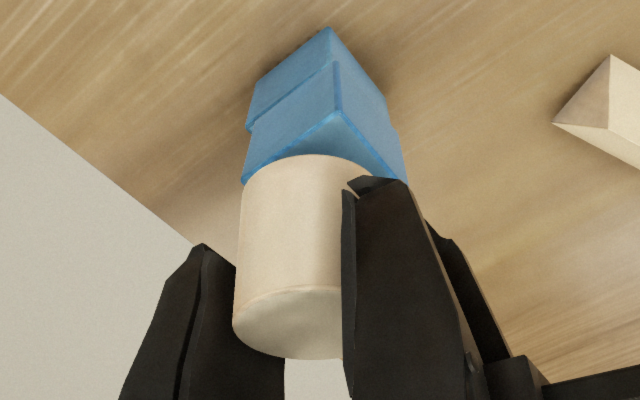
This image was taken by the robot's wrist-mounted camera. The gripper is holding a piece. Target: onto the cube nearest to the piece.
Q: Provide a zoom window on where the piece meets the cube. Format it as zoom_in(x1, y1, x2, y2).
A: zoom_in(100, 10, 490, 400)
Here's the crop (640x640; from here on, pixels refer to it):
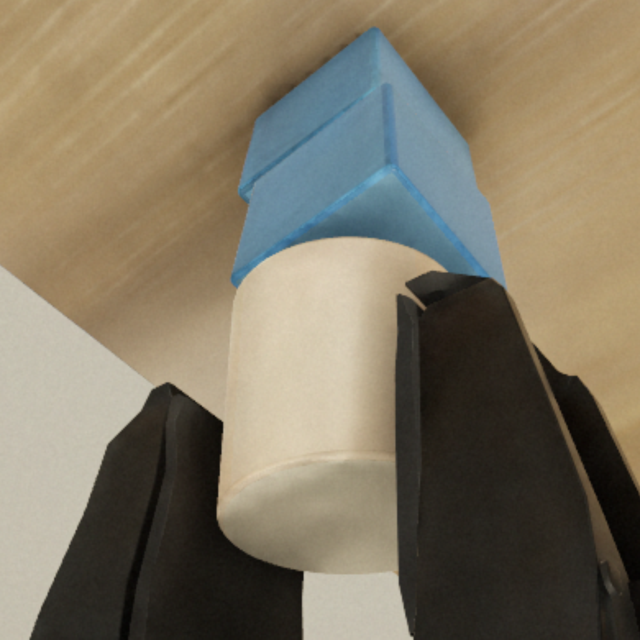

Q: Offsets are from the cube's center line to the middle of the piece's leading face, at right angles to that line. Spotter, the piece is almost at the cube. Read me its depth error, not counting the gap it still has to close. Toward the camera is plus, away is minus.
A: +2.4 mm

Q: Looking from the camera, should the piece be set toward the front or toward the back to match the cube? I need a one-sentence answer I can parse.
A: It should be set toward the back.

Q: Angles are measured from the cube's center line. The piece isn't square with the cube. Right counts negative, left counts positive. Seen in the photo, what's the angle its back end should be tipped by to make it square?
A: 2.6°

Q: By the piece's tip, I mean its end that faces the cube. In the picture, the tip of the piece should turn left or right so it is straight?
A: right

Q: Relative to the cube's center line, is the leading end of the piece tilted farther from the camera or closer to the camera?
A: Closer

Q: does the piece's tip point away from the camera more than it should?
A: no
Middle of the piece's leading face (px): [348, 313]
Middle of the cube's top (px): [371, 294]
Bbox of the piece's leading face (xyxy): [233, 235, 463, 377]
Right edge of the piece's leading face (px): [462, 312]
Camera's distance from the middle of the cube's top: 11.8 cm
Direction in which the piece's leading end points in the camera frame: [-0.03, -0.78, 0.63]
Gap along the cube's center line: 7.7 mm
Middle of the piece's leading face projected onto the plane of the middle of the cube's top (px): [349, 279]
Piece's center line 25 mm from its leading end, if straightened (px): [341, 456]
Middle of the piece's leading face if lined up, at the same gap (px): [371, 328]
